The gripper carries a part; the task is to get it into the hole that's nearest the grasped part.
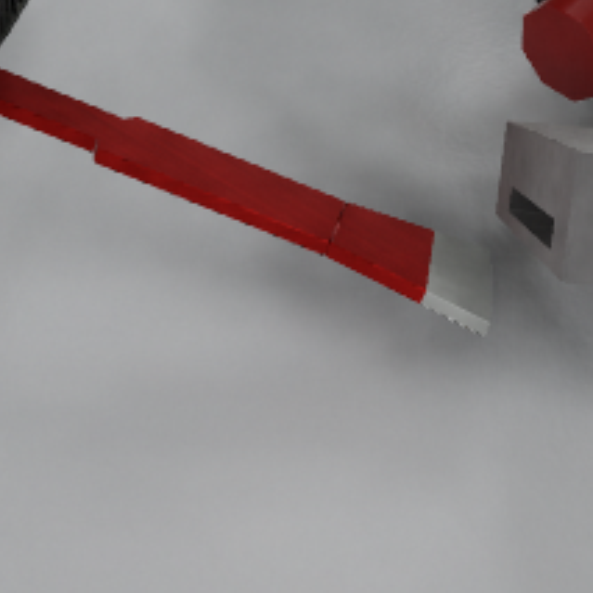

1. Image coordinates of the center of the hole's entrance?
(529, 214)
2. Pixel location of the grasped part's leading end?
(488, 289)
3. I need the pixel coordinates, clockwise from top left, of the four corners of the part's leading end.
(491, 248), (492, 323), (484, 337), (485, 261)
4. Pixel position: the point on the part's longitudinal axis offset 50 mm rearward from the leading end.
(233, 185)
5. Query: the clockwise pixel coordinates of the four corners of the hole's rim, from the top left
(511, 186), (554, 219), (550, 250), (508, 211)
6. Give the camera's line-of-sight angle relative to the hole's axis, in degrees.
76 degrees
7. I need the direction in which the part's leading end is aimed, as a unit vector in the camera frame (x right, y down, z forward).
[0.92, 0.38, 0.04]
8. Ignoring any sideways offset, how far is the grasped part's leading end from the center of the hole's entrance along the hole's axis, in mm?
3 mm
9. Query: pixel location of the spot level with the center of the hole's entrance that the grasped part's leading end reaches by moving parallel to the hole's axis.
(503, 290)
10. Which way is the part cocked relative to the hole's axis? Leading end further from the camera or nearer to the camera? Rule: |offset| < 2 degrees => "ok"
ok
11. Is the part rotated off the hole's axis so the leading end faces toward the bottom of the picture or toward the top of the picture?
Down
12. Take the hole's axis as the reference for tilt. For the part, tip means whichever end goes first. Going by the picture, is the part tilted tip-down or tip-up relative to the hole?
tip-down
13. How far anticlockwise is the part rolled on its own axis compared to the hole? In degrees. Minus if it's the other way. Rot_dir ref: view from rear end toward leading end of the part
-15
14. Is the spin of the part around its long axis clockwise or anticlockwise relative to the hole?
Clockwise
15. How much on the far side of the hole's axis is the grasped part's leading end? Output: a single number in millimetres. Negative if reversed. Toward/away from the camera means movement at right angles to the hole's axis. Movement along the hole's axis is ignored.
15
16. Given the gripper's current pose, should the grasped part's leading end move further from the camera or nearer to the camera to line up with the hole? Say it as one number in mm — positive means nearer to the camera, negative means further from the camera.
15
